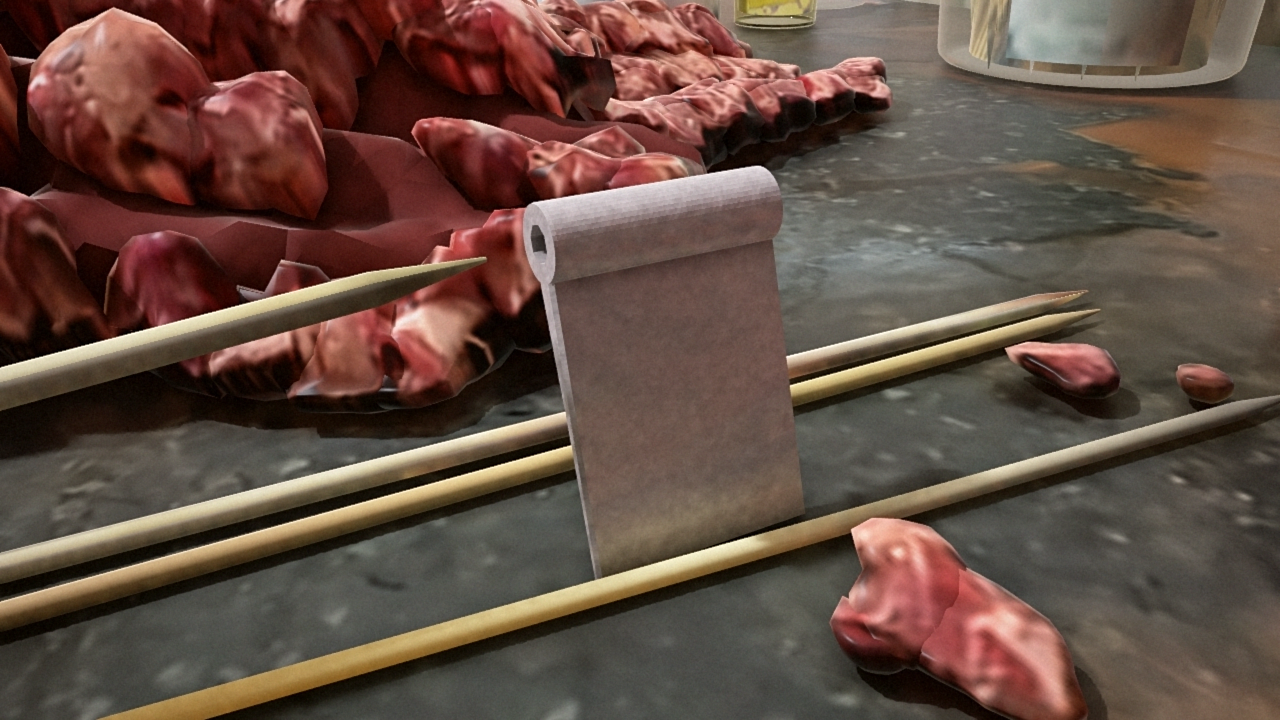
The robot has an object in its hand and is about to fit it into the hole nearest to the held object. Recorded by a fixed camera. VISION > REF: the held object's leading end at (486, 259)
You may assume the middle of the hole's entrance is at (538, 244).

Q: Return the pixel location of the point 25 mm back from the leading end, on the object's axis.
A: (305, 307)
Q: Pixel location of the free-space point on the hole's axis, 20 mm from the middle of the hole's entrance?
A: (399, 270)
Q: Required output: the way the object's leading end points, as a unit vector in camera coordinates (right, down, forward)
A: [0.88, -0.29, 0.38]
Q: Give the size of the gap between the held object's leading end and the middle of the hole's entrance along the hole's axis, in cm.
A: 0.75 cm
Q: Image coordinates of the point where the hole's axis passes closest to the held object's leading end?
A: (488, 253)
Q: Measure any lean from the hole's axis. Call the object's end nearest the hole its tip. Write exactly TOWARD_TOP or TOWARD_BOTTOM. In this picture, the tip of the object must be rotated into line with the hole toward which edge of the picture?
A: TOWARD_BOTTOM
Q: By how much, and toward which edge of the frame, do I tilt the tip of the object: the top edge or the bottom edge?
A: 4° toward the bottom edge
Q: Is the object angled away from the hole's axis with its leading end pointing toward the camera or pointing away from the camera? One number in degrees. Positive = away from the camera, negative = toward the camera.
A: -1
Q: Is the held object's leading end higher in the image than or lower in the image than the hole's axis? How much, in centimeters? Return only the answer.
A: Lower, 0.07 cm
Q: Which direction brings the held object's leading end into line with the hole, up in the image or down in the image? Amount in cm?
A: Up, 0.07 cm
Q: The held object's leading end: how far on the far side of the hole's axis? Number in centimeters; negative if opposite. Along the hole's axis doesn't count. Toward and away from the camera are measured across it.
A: 0.16
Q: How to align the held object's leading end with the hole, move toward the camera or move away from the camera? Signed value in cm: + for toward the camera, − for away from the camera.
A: 0.16
